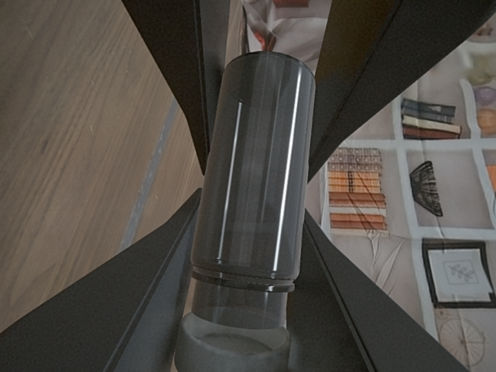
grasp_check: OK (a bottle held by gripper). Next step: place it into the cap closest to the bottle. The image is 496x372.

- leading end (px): [237, 314]
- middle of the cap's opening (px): [236, 326]
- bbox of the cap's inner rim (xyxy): [185, 307, 285, 352]
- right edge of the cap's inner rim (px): [285, 333]
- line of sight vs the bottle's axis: 77 degrees
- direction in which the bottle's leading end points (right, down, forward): [-0.13, 0.97, -0.22]
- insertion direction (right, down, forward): [-0.14, 0.98, -0.11]
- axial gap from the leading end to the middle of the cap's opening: 3.7 mm
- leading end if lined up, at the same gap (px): [237, 314]
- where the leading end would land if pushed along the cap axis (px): [236, 326]
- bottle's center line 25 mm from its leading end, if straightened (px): [248, 236]
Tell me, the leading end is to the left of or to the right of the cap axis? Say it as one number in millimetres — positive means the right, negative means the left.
0.1
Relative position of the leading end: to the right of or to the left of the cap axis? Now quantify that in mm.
0.1 mm right
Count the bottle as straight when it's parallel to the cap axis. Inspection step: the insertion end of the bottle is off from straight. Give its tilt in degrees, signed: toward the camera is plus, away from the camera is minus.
7°
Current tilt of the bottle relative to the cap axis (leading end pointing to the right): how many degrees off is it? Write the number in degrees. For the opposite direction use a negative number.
1
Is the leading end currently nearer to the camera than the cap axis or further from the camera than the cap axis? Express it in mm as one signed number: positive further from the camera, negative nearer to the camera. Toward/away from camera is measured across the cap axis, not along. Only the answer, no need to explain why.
-0.1
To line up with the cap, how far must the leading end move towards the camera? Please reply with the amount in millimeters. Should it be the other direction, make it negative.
-0.1
